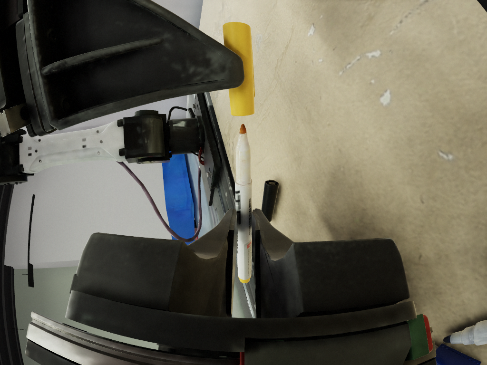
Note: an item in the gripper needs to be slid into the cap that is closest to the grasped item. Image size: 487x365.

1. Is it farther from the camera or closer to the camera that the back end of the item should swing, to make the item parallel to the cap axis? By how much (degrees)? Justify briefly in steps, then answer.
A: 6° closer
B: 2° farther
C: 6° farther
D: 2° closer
Leading end at (242,124)
50 mm back along its center line: (243,203)
If it were straight, that would be at (249,207)
The difference has a component of 4.4 px farther from the camera
At about 0.92 px/mm, that's 4.4 / 0.92 = 4.8 mm
Its back end leans asin(4.8 / 50) = 6° that way, so its leading end points closer to the camera
Final answer: A
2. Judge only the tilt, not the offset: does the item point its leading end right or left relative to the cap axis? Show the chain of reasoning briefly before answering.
Leading end at (242,124)
50 mm back along its center line: (243,203)
If it were straight, that would be at (249,207)
The difference has a component of 5.1 px left
At about 1.67 px/mm, that's 5.1 / 1.67 = 3.1 mm
Its back end leans asin(3.1 / 50) = 4° that way, so its leading end points right
Final answer: right
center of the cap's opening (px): (242,113)
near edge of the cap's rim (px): (243,115)
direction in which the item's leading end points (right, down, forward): [-0.01, -0.83, -0.55]
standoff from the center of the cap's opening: 6.9 mm
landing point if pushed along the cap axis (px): (241,110)
